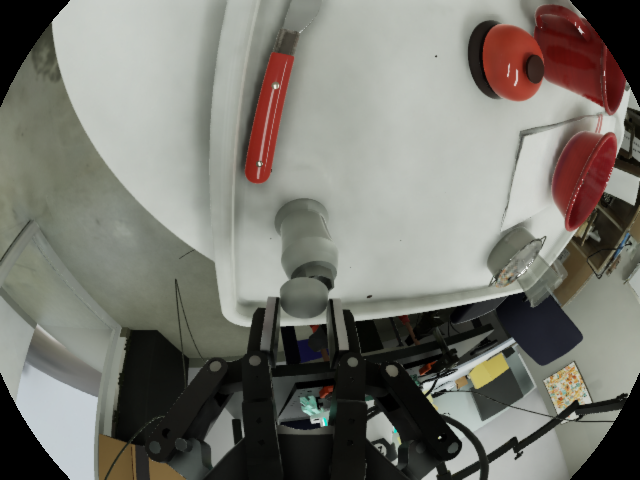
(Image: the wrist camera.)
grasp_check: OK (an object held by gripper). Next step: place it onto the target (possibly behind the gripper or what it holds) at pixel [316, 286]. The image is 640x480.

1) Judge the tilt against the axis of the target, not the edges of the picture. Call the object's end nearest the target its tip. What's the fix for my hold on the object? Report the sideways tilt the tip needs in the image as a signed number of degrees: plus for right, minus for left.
-8°
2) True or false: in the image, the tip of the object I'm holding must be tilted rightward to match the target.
False
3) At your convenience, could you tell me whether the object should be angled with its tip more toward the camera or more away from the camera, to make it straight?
Toward
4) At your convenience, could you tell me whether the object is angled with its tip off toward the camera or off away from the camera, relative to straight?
Away
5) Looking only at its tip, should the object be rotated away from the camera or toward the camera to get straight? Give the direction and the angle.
Toward the camera, 6°
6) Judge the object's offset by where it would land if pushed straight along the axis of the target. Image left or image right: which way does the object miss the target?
Image left
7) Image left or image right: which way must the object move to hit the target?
Image right
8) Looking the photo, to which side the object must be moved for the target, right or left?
Right
